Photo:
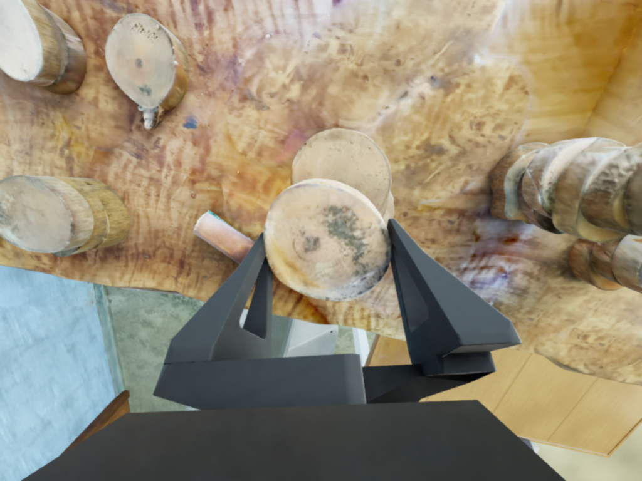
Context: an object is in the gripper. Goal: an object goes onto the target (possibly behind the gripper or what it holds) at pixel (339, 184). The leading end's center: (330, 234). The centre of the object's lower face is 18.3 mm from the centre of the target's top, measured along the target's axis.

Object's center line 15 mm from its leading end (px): (330, 242)
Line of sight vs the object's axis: 19 degrees
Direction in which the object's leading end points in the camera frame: [0.03, -0.35, 0.94]
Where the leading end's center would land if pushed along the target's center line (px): (330, 227)
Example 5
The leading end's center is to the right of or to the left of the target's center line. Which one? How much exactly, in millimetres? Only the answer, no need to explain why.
Left, 5.8 mm
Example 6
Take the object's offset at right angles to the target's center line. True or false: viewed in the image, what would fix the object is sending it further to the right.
True
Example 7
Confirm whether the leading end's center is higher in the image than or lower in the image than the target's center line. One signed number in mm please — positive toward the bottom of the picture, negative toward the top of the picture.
31.5
